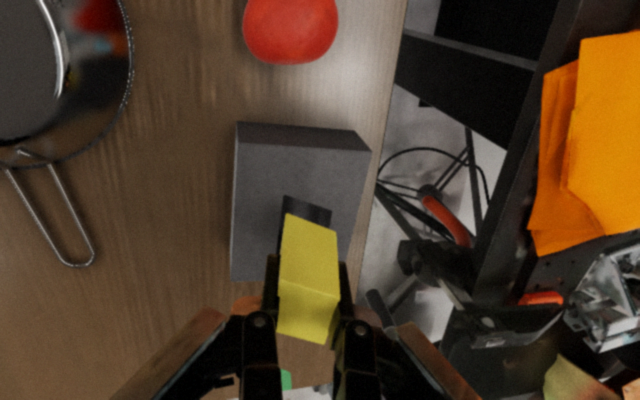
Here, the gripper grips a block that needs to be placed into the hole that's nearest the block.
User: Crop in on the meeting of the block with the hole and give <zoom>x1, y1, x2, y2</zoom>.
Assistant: <zoom>170, 110, 400, 340</zoom>
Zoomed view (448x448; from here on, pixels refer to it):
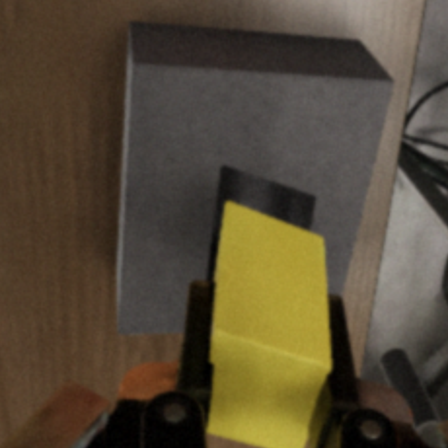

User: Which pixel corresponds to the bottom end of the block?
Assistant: (265, 269)

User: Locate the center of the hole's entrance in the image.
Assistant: (260, 240)

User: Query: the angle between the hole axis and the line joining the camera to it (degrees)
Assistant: 37°

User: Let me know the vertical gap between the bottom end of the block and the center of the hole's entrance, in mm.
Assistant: 20.2 mm

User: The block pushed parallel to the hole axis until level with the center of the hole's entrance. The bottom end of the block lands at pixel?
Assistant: (252, 227)

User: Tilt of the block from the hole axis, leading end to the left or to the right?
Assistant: right

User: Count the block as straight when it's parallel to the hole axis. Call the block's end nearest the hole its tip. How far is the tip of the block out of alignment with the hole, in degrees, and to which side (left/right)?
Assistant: 13 degrees, right

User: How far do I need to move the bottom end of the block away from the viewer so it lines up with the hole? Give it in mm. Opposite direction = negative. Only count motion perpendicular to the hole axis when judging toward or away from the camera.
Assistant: 5.6

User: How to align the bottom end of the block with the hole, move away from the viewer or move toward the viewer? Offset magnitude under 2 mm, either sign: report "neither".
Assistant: away

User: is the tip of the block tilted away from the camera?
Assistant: no

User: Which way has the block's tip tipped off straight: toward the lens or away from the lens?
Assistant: Toward the lens, by 7°.

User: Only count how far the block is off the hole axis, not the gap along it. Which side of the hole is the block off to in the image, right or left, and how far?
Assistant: Left, 1.1 mm

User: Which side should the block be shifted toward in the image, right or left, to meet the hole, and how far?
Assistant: Right, 1.1 mm
